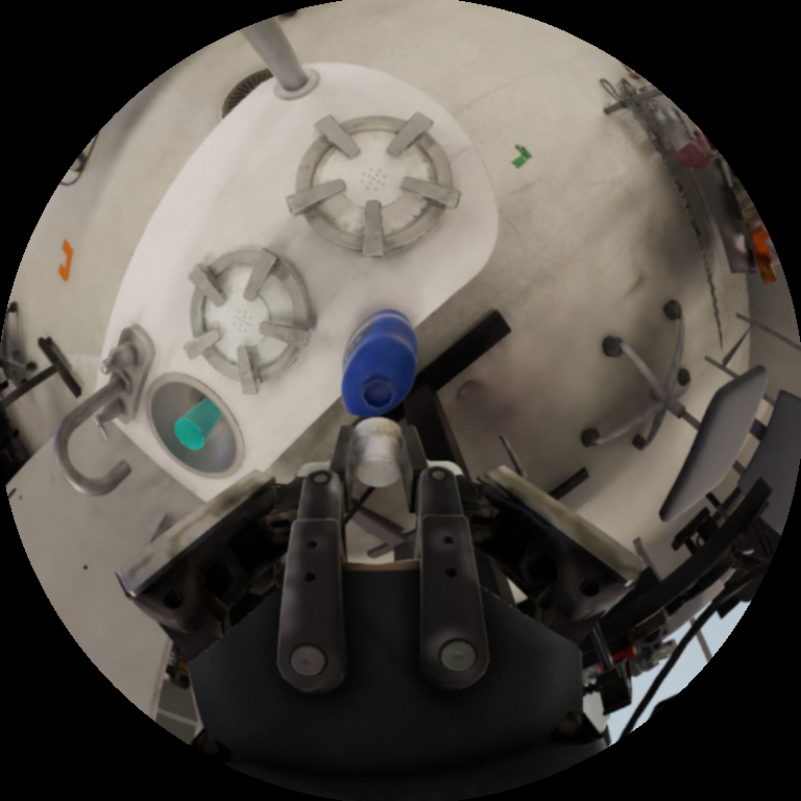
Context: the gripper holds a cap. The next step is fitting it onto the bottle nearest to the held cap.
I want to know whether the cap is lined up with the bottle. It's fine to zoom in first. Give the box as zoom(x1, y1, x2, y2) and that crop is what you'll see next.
zoom(290, 350, 440, 500)
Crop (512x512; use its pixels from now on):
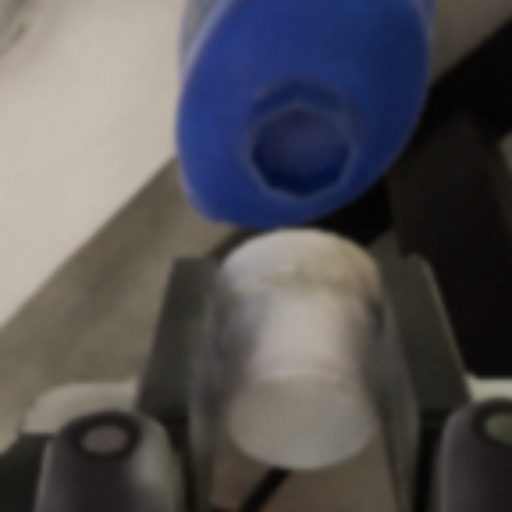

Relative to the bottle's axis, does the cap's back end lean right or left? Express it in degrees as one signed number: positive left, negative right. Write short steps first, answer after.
Leading end at (299, 296)
20 mm back along its center line: (300, 405)
If it were straight, that would be at (298, 391)
The difference has a component of 2.8 px right
At about 8.06 px/mm, that's 2.8 / 8.06 = 0.3 mm
Its back end leans asin(0.3 / 20) = 1° that way, so its leading end points left
Final answer: -1

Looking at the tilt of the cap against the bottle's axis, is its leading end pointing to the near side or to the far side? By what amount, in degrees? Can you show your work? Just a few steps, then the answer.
If it were straight, the cap would be seen about 36° from end-on
It's seen about 43° from end-on
Its back end leans 43 - 36 = 7° to the far side, so its leading end points to the near side
Final answer: Near side, 7°

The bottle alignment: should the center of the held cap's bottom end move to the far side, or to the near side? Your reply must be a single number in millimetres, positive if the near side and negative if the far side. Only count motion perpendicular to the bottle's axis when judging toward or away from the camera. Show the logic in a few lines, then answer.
Leading end at (299, 296), bottle at (300, 154)
Gap along the axis ≈ 32.1 mm
Pushed straight on, it lands at (301, 184)
Its miss has a component of 30.3 px to the far side
Scale that way ≈ 5.29 px/mm
Offset = 30.3 / 5.29 = 5.7 mm
Final answer: 5.7
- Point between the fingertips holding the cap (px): (298, 323)
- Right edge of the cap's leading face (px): (387, 296)
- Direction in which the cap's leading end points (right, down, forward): [-0.07, -0.58, 0.81]
